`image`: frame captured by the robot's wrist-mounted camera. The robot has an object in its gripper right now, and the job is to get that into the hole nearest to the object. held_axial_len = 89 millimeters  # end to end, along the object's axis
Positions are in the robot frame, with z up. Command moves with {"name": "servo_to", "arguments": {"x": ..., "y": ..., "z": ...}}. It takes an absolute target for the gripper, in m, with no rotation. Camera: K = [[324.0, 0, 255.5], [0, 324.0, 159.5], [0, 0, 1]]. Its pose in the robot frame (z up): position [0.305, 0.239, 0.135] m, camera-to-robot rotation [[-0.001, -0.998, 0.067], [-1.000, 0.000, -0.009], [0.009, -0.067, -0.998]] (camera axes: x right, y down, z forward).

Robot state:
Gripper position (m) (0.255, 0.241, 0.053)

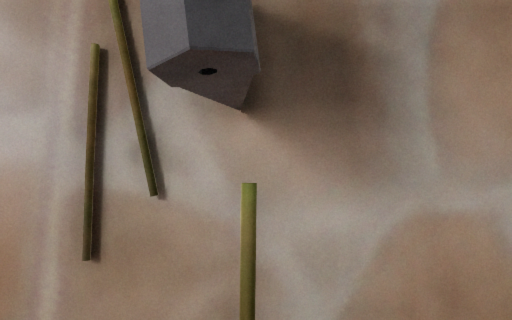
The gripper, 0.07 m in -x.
{"name": "servo_to", "arguments": {"x": 0.185, "y": 0.241, "z": 0.053}}
